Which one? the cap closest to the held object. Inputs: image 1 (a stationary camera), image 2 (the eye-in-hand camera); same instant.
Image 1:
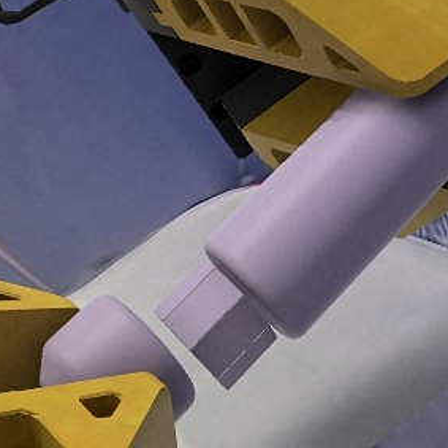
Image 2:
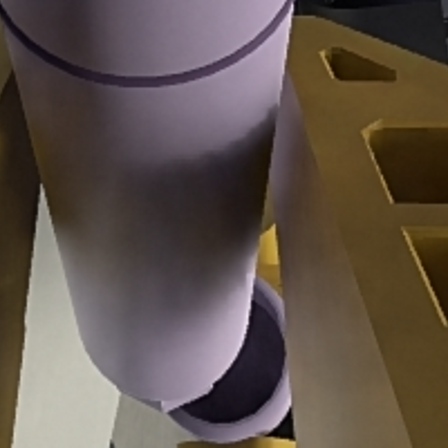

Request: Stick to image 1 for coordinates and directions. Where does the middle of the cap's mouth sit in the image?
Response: (150, 343)
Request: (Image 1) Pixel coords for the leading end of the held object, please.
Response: (189, 350)
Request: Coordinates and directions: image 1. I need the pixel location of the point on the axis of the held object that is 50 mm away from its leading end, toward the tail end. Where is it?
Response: (399, 134)
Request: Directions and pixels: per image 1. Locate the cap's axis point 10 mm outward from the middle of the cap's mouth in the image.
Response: (197, 296)
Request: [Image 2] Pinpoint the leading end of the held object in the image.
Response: (163, 340)
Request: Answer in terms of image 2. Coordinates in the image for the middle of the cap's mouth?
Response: (218, 345)
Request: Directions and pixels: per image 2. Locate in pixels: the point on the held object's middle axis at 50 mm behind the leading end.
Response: (155, 184)
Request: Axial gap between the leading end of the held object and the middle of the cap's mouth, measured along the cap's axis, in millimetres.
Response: 4.3 mm
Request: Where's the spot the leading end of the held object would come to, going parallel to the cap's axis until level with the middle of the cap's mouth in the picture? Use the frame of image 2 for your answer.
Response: (167, 346)
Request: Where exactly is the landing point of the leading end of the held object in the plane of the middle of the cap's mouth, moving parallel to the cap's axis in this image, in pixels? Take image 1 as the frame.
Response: (169, 371)
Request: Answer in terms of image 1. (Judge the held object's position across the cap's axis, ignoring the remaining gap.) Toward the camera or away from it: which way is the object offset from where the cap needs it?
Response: Away
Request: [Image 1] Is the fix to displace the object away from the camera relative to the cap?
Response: No
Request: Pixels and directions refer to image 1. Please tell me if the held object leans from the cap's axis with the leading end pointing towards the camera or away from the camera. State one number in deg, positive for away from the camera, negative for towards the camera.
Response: 9
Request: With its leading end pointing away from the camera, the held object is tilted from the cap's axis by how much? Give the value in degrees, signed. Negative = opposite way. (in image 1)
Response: 9
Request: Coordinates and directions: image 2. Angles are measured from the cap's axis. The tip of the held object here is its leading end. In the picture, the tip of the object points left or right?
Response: left
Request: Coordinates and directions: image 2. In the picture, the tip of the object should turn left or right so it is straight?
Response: right
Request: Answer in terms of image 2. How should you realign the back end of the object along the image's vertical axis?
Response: Tilt it down
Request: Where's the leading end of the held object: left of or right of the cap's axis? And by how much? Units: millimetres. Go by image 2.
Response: left, 7.0 mm
